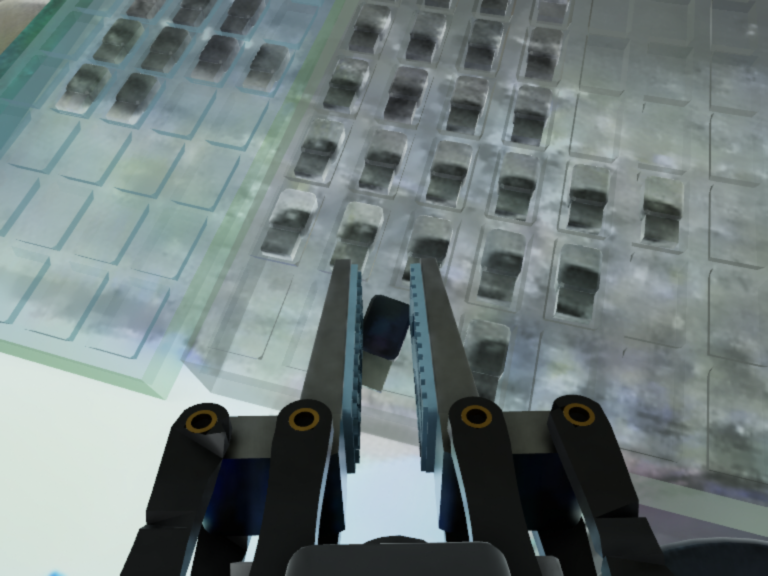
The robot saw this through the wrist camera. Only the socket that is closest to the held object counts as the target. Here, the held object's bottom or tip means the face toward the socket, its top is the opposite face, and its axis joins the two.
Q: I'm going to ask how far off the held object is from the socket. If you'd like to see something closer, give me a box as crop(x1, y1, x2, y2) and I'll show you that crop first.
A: crop(290, 260, 490, 460)
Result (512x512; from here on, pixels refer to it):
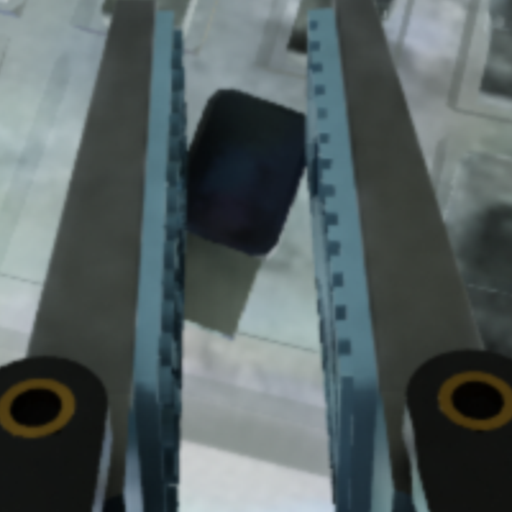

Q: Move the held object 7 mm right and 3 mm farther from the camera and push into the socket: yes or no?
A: No. Swing the held object's top 13 deg farther from the camera, pivoting on its bottom. Turn it 6 deg counterclockwise, as seen from its top. Then make that move, and slide it straight in.

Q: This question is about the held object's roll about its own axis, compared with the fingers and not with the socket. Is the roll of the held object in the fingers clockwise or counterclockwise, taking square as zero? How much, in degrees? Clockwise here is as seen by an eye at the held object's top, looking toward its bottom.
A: clockwise, 21 deg
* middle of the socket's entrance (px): [284, 215]
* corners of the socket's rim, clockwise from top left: [246, 88], [384, 118], [325, 354], [177, 318]
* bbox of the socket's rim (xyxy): [177, 88, 384, 354]
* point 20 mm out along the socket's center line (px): [282, 149]
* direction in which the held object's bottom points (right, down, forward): [0.01, 0.28, 0.96]
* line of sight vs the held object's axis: 11 deg
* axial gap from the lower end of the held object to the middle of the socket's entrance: 8 mm
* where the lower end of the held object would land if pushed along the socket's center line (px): [232, 241]
